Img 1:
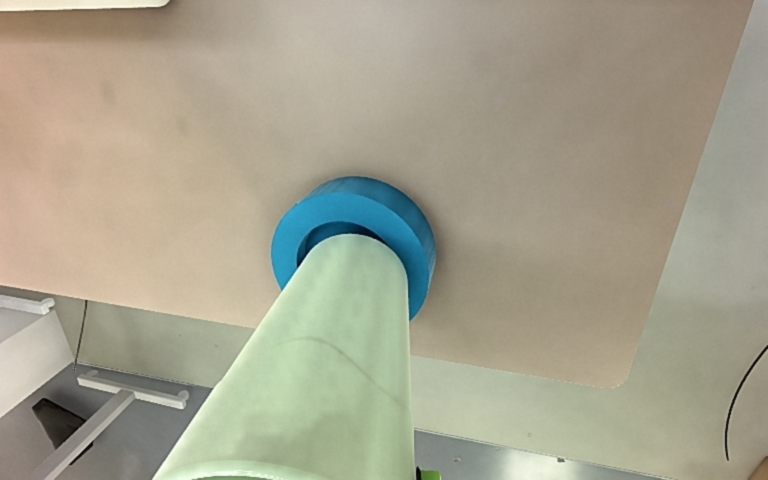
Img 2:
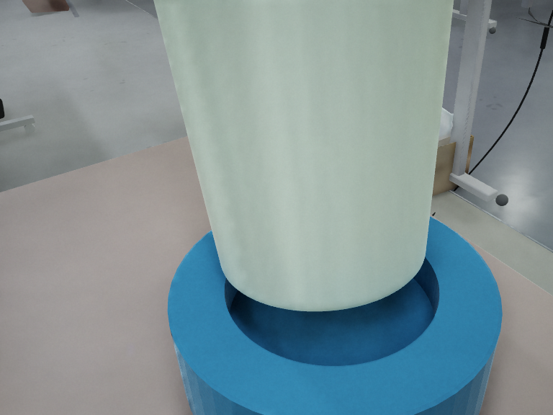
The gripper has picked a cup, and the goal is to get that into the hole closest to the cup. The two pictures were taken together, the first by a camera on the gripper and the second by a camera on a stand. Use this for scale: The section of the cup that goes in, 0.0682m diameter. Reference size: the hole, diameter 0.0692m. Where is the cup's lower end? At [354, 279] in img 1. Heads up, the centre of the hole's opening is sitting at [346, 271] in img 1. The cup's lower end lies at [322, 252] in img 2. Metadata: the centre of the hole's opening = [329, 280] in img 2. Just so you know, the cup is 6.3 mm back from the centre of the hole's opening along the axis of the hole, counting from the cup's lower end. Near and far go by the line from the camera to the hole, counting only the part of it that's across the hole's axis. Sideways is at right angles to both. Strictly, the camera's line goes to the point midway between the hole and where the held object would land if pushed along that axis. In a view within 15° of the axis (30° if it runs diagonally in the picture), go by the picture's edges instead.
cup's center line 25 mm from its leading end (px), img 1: [347, 303]
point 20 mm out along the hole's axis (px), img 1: [336, 287]
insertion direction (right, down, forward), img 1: [0.23, -0.42, 0.88]
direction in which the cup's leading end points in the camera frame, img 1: [0.09, -0.46, 0.89]
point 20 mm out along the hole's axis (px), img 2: [329, 232]
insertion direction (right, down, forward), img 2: [0.06, 0.82, 0.56]
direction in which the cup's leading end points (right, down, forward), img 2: [0.11, 0.89, 0.44]
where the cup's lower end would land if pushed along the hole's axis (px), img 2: [322, 267]
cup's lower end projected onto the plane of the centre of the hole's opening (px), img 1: [357, 274]
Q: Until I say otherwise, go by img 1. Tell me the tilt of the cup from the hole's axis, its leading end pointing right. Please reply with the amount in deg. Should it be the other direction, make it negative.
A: -8.0
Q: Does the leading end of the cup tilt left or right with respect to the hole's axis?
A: left
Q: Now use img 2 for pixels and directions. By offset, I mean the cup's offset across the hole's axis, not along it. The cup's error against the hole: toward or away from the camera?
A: Away
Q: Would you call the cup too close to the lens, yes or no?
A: No
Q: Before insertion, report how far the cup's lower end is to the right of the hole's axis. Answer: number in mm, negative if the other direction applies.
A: -2.5
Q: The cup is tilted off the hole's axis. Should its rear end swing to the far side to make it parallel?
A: no
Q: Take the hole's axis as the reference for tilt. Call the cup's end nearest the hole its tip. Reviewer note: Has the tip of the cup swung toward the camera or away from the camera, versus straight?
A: The tip has swung 7.7° toward the camera.
